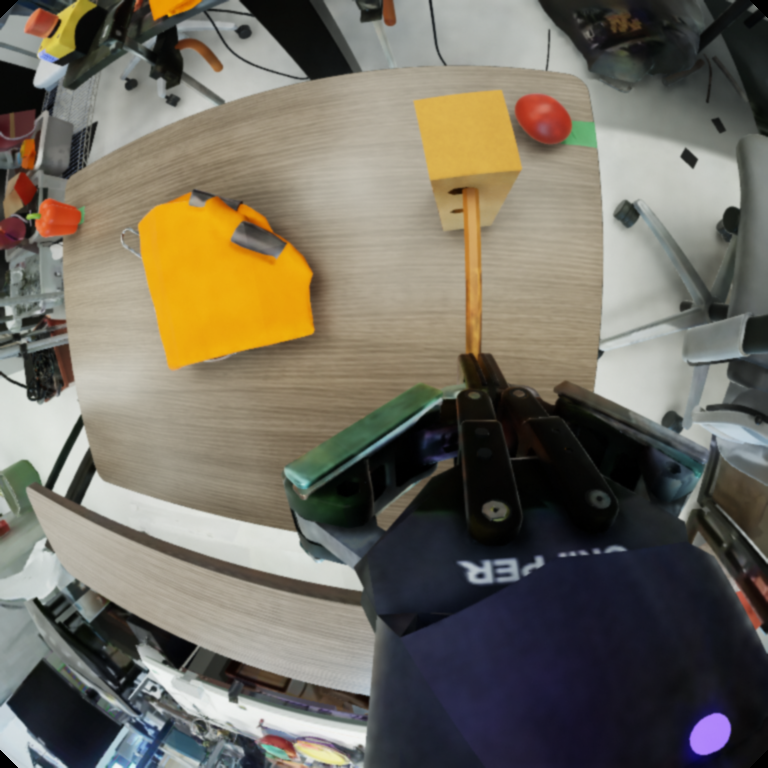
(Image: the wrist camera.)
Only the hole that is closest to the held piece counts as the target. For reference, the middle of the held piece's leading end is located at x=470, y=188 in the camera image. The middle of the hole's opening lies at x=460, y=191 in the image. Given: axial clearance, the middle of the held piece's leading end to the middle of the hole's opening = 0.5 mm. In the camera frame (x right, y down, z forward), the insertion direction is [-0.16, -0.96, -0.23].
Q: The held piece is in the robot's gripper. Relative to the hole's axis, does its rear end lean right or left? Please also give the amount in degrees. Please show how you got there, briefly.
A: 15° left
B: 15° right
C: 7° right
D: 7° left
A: Leading end at x=470, y=188
50 mm back along its center line: x=473, y=295
If it were straight, that would be at x=487, y=295
The difference has a component of 13.7 px left
At about 2.18 px/mm, that's 13.7 / 2.18 = 6.3 mm
Its rear end leans asin(6.3 / 50) = 7° that way, so its leading end points right
So: D

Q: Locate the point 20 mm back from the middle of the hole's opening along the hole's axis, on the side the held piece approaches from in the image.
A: x=467, y=231

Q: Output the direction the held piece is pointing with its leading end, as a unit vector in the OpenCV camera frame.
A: [-0.04, -0.96, -0.28]

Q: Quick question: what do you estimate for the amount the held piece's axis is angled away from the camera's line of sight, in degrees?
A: 76
